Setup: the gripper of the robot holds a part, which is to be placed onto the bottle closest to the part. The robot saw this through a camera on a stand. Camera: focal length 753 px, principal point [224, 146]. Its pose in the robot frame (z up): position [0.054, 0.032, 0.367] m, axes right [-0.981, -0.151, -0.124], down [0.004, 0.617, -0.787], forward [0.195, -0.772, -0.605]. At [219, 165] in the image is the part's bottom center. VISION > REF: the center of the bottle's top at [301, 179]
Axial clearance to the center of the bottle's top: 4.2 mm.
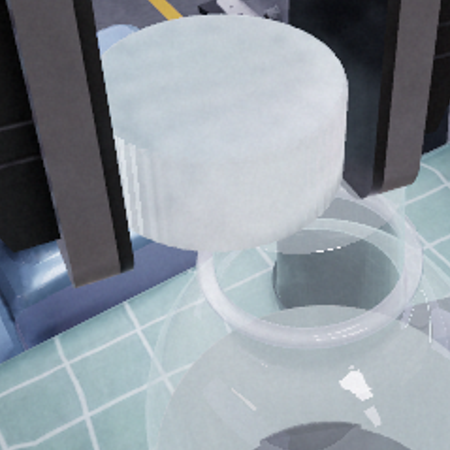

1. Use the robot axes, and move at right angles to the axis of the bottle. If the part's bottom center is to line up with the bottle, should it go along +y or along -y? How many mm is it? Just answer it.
2.4 mm -y

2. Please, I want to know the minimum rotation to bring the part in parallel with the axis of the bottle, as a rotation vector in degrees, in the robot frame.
[-1, 6, 0]

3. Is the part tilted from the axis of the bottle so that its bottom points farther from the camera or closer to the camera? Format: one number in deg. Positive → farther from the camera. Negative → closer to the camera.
0

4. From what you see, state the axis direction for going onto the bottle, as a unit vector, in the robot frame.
[0.00, 0.00, -1.00]

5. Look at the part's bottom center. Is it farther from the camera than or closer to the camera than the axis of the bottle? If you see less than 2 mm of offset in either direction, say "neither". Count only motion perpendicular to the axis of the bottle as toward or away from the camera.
neither

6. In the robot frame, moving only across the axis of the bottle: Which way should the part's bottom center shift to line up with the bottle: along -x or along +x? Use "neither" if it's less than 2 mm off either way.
-x

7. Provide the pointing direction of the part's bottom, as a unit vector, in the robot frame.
[0.10, 0.02, -1.00]

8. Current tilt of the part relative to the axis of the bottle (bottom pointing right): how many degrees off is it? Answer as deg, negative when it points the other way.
-6

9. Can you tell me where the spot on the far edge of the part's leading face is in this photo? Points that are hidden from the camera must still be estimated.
[215, 98]

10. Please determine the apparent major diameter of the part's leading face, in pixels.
246

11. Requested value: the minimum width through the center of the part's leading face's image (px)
155

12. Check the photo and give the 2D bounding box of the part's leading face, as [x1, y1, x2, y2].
[96, 98, 342, 253]

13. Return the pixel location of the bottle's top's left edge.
[199, 191]

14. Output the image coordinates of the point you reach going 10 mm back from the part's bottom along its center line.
[216, 99]

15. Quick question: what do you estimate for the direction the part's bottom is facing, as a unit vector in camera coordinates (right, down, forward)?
[0.03, 0.79, 0.61]

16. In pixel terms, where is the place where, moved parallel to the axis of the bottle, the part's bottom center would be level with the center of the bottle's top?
[223, 191]

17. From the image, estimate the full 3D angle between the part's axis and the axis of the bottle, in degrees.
6
